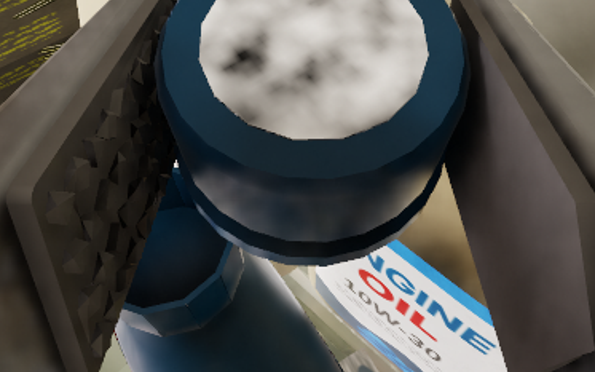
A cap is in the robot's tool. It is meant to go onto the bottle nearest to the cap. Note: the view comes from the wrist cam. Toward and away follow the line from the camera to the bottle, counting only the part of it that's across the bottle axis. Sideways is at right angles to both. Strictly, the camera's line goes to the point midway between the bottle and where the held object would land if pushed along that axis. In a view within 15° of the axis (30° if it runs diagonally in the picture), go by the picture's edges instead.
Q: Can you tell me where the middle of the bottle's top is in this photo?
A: (158, 234)

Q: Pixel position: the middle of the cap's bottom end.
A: (311, 137)

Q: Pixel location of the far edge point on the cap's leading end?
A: (271, 39)

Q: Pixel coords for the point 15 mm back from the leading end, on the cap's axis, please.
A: (312, 85)

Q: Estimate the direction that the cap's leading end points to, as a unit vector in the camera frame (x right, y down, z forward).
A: [-0.03, 0.50, 0.87]

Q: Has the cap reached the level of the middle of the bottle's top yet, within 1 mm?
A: No

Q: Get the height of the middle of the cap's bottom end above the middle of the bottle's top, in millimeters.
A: 47

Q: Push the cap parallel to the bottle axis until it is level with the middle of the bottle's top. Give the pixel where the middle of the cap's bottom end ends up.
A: (310, 244)

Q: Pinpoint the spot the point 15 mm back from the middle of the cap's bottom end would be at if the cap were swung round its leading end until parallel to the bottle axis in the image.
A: (311, 80)

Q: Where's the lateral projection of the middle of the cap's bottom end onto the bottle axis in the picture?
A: (92, 124)

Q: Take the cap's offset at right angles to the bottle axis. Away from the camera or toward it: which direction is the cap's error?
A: Toward the camera.

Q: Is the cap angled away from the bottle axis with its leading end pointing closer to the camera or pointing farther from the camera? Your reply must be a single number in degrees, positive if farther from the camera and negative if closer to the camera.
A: 3.4

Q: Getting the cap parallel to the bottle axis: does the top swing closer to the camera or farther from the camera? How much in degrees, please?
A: 3.4 degrees farther
